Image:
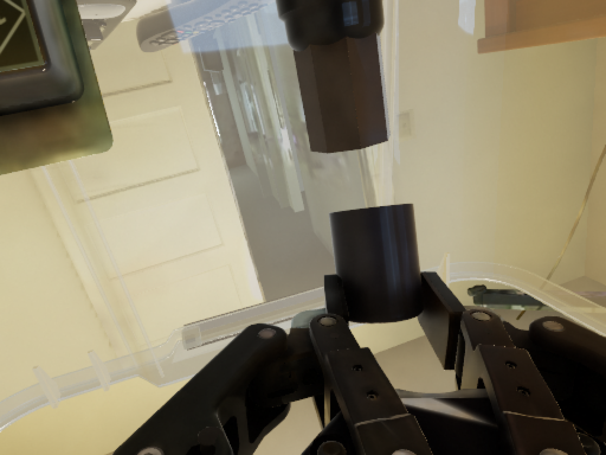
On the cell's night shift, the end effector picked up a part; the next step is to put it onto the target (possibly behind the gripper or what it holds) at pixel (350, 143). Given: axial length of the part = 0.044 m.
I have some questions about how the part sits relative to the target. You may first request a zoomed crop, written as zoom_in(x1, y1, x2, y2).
zoom_in(180, 20, 510, 350)
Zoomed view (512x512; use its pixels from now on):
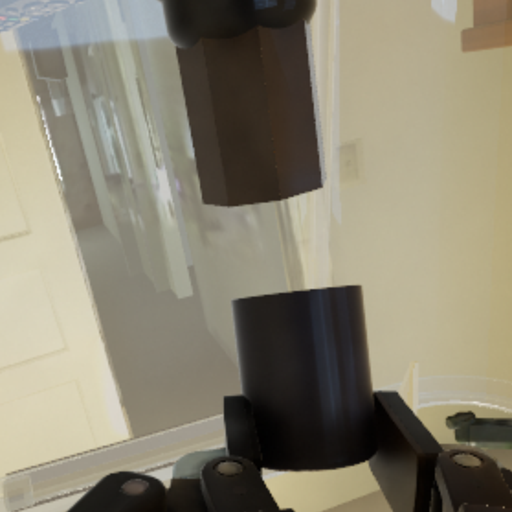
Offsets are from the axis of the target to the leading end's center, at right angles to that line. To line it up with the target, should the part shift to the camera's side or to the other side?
the camera's side
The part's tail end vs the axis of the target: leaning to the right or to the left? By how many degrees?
Left, 2 degrees
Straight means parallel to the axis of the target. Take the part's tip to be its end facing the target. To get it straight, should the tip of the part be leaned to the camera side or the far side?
Lean it 20° to the camera side.
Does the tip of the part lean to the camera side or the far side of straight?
It leans to the far side, by 20°.
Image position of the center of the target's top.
(265,191)
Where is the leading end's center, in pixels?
(295,292)
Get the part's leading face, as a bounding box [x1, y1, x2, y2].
[230, 284, 362, 300]
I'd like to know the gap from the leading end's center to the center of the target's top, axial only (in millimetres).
30.2 mm
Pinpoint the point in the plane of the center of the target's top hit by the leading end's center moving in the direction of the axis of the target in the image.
(279,178)
